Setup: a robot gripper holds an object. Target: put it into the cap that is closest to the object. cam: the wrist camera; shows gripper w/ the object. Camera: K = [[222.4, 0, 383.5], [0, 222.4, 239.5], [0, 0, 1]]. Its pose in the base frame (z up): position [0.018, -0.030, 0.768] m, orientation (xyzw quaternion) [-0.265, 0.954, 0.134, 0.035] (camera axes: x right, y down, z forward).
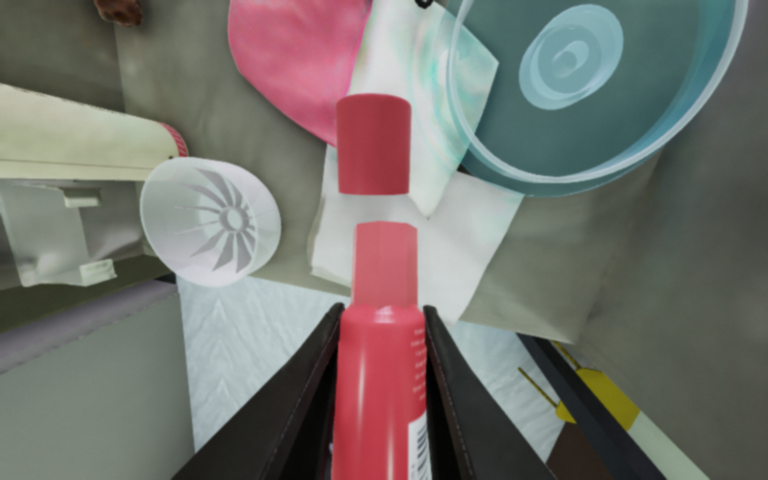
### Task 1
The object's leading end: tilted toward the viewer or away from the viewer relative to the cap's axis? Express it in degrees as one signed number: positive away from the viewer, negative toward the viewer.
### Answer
26

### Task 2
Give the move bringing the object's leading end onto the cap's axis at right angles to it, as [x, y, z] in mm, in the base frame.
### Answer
[6.5, 3.0, -12.4]

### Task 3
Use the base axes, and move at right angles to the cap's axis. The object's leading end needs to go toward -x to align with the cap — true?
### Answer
no

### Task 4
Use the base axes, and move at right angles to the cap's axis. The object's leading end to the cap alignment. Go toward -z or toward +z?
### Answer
-z

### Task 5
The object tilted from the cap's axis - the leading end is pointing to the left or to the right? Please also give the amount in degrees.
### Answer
right, 1°

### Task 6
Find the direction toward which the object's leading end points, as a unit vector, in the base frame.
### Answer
[0.49, -0.78, -0.40]

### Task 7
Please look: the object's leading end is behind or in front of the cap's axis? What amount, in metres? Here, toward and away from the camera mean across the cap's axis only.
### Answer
Unclear from this view: somewhere between 0.0240 m in front and 0.0020 m behind. I'd look again from closer, or from another side.

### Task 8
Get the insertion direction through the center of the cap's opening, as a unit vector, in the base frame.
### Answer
[0.49, -0.87, 0.04]
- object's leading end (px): (384, 228)
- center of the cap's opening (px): (374, 192)
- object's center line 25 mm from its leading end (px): (383, 286)
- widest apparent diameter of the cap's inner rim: 66 px
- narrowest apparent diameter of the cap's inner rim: 5 px
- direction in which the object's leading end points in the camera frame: [0.02, -0.99, 0.17]
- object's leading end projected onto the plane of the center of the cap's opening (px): (385, 194)
